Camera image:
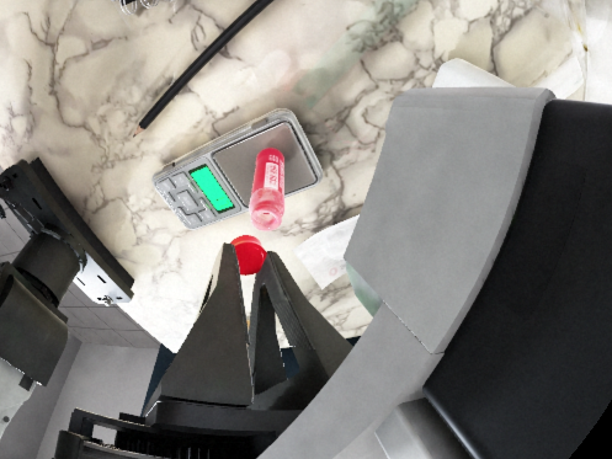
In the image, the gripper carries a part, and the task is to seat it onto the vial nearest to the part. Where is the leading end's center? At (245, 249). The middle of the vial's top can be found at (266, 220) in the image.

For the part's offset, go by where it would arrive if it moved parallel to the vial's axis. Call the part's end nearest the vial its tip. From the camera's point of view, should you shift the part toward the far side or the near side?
The near side

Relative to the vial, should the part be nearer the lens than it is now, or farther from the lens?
Nearer

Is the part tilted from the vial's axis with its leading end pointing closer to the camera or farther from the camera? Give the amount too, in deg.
farther, 14°
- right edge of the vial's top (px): (281, 222)
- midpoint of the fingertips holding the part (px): (246, 255)
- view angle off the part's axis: 35°
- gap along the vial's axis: 1.60 cm
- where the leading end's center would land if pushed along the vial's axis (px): (248, 226)
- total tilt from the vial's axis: 17°
